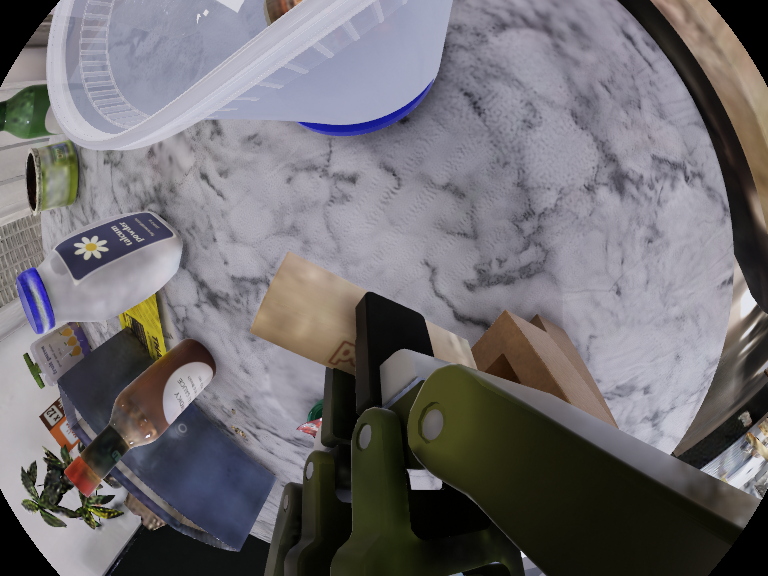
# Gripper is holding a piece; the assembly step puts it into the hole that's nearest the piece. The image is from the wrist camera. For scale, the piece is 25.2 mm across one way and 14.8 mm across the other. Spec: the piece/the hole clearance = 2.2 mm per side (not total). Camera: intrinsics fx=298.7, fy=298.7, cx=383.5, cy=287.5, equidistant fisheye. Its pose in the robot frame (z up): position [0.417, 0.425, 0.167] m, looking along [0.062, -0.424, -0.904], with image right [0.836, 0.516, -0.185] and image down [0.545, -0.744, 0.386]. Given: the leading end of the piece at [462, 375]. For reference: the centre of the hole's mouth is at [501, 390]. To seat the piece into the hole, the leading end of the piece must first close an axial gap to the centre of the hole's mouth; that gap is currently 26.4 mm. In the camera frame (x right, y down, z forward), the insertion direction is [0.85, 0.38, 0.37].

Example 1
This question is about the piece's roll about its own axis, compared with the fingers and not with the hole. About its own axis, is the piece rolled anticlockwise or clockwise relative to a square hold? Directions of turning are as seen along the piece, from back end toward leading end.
Anticlockwise
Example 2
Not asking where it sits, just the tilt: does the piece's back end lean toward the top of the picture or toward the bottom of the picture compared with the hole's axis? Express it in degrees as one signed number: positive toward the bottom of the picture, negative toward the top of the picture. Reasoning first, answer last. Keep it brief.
Leading end at [462, 375]
50 mm back along its center line: [342, 323]
If it were straight, that would be at [340, 333]
The difference has a component of 10.5 px toward the top of the picture
At about 3.31 px/mm, that's 10.5 / 3.31 = 3.2 mm
Its back end leans asin(3.2 / 50) = 4° that way, so its leading end points toward the bottom of the picture
Final answer: -4
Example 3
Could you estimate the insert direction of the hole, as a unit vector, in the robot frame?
[0.94, 0.00, -0.34]
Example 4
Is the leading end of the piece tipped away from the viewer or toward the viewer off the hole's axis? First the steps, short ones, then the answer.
Leading end at [462, 375]
50 mm back along its center line: [342, 323]
If it were straight, that would be at [340, 333]
The difference has a component of 2.1 px away from the viewer
At about 0.97 px/mm, that's 2.1 / 0.97 = 2.2 mm
Its back end leans asin(2.2 / 50) = 3° that way, so its leading end points toward the viewer
Final answer: Toward
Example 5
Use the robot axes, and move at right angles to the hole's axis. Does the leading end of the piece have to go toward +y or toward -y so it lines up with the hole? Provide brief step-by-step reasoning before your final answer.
Move toward the bottom of the picture ≈ 1.5 mm, along [0.22, -0.77, 0.60]
Move away from the viewer ≈ 1.6 mm, along [-0.26, -0.64, -0.72]
y: 1.5 × -0.77 + 1.6 × -0.64 = -2.2 mm
Final answer: -y
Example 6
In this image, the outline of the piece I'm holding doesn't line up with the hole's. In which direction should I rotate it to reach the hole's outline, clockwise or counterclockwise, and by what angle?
Counterclockwise, 4°.
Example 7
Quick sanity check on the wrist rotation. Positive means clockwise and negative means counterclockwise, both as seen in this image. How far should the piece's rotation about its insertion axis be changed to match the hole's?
-4°
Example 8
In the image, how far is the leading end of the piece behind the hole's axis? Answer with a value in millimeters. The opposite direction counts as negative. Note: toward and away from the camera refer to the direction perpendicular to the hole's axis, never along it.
-1.6
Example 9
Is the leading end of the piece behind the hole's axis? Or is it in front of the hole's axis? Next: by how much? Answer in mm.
1.6 mm in front
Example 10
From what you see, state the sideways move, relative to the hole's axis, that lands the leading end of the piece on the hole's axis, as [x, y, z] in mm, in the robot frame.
[-0.1, -2.2, -0.3]
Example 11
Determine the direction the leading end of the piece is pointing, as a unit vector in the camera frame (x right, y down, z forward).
[0.84, 0.43, 0.31]
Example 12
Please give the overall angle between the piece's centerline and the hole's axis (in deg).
4
